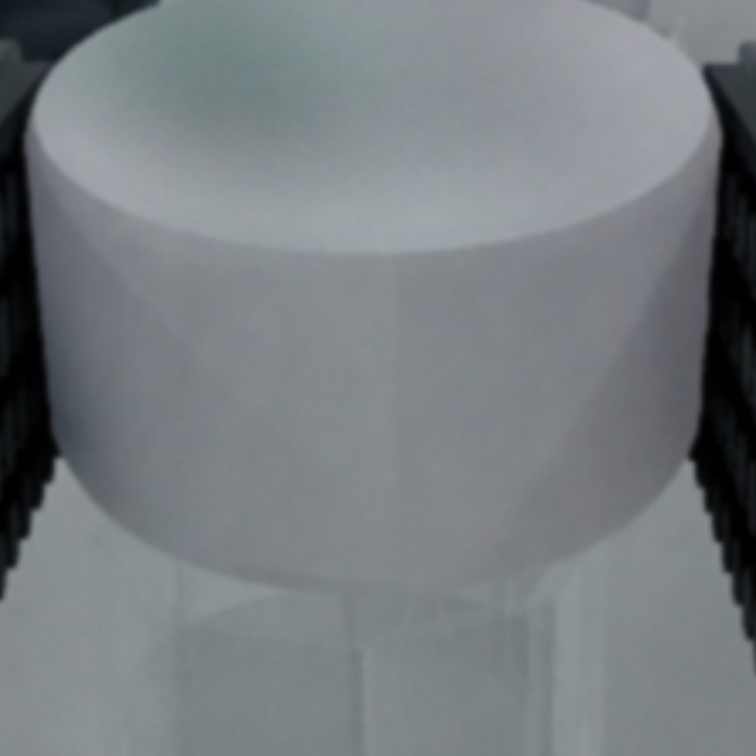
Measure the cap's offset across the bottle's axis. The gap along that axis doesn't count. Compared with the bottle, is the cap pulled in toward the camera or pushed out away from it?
Pulled in
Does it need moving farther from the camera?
Yes.
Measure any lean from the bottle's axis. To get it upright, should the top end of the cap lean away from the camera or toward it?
away
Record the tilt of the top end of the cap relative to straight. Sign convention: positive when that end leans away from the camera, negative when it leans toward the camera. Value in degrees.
-7°
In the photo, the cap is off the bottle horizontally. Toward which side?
The right side
